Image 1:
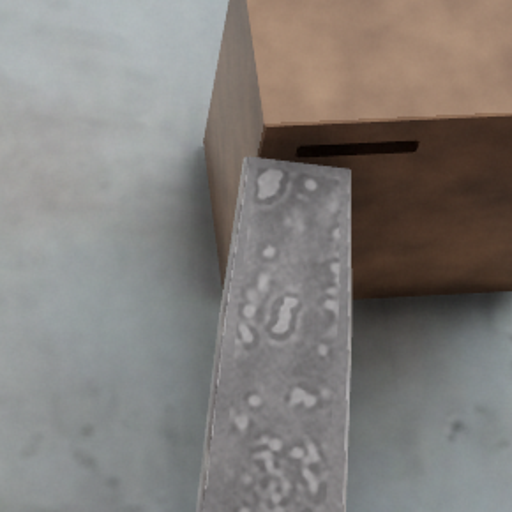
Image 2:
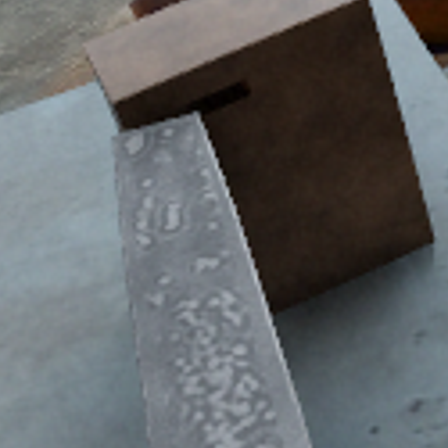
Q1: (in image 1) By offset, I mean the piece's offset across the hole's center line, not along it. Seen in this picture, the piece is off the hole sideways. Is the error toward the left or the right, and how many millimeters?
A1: Toward the left, 11.1 mm
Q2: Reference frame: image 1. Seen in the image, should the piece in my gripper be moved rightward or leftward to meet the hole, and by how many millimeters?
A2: Rightward, 11.1 mm
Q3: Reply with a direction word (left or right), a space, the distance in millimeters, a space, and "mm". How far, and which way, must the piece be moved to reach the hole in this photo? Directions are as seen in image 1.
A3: right 11.1 mm
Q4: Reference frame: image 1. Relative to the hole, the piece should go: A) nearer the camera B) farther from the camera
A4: B
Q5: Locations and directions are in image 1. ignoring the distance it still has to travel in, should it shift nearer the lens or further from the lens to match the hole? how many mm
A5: further from the lens, 3.8 mm
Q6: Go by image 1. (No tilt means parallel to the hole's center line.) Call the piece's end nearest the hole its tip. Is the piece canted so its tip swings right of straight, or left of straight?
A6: Right
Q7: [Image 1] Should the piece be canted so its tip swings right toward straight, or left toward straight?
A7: Left
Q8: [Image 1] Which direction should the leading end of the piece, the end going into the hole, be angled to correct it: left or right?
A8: left
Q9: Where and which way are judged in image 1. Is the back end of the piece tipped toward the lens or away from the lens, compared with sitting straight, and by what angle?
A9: Away from the lens, 13.3°
